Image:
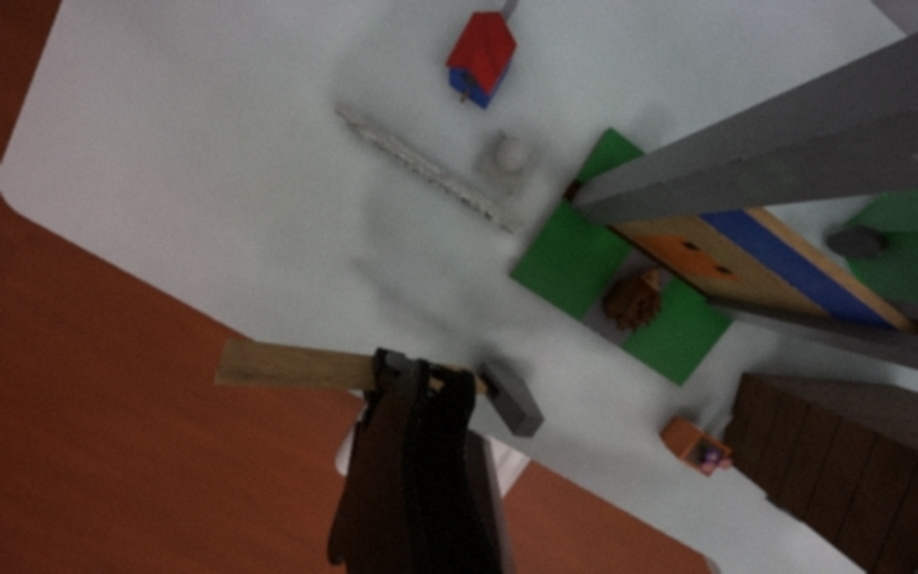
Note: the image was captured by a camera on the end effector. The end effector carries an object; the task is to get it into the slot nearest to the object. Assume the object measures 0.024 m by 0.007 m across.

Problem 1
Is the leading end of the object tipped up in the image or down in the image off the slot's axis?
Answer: Up
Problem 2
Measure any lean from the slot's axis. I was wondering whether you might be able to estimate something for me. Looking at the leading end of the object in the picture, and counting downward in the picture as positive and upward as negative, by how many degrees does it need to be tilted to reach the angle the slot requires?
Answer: +6.8°
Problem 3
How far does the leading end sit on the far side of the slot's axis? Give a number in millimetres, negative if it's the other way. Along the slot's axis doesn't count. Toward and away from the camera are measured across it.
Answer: -7
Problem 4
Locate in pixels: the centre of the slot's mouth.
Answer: (488, 384)
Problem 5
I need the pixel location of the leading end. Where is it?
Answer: (476, 380)
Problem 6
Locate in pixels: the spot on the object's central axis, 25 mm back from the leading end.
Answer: (450, 378)
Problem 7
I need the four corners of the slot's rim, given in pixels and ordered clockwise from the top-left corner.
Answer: (483, 370), (500, 391), (493, 400), (477, 378)
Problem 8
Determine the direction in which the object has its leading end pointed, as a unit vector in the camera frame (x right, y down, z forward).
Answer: [0.75, 0.27, 0.60]
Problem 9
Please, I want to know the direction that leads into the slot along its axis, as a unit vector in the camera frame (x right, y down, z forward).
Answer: [0.74, 0.38, 0.56]
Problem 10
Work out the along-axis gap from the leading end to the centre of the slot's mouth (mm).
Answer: 22
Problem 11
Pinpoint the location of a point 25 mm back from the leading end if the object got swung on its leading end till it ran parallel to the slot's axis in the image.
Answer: (451, 373)
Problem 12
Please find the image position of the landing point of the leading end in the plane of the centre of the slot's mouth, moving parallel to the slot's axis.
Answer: (495, 385)
